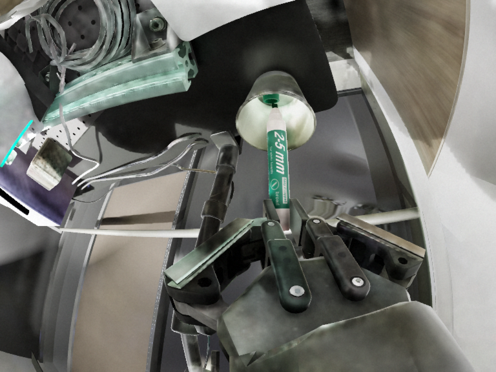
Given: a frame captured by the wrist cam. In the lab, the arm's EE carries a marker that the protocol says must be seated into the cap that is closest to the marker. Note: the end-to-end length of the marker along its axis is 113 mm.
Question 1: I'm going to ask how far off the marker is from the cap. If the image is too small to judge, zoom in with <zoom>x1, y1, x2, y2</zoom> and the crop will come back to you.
<zoom>230, 40, 330, 140</zoom>
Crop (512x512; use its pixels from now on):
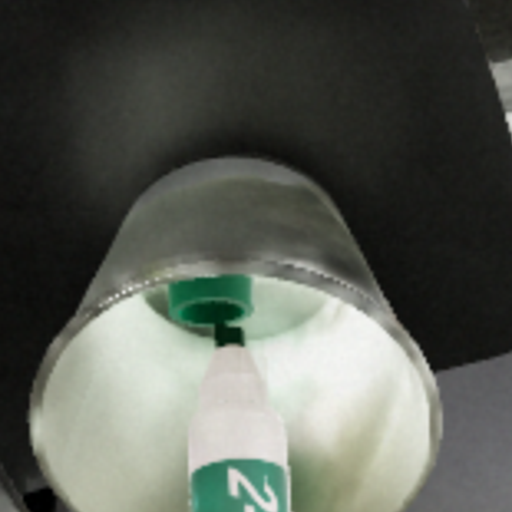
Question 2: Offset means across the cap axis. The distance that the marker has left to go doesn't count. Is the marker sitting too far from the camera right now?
No
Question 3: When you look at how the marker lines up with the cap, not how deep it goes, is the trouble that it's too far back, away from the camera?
No
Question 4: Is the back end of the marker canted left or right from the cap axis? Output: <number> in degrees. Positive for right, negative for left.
0.6
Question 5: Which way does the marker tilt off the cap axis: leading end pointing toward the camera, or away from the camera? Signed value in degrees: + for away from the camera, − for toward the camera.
10.5
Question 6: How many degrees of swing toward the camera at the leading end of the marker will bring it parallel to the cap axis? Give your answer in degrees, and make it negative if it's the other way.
10.5
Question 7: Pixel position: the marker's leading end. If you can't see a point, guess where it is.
[225, 324]
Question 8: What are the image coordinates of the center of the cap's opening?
[211, 312]
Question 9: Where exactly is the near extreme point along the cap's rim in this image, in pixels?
[210, 300]
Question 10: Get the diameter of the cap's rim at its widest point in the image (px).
65 px
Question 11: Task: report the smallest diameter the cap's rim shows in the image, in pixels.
23 px
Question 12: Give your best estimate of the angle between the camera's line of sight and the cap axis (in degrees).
68.8°
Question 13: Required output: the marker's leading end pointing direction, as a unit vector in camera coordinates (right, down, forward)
[-0.01, -0.99, 0.16]
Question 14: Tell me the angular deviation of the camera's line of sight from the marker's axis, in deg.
58.9°
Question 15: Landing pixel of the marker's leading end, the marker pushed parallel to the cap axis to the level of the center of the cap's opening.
[224, 293]
